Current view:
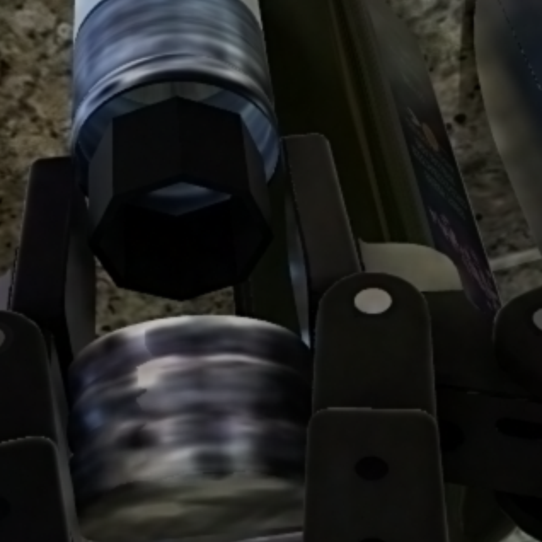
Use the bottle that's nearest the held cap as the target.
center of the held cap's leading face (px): (190, 364)
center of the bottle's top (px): (182, 240)
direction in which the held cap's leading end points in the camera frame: [-0.08, -0.82, 0.56]
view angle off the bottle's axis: 47°
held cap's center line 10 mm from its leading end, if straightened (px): (195, 436)
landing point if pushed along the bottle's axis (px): (183, 253)

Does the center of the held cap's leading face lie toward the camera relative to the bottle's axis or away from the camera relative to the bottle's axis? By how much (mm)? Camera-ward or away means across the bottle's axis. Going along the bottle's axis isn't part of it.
3 mm away

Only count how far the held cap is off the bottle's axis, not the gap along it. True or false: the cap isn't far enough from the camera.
False

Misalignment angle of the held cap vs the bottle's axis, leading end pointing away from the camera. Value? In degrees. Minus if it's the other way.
-15
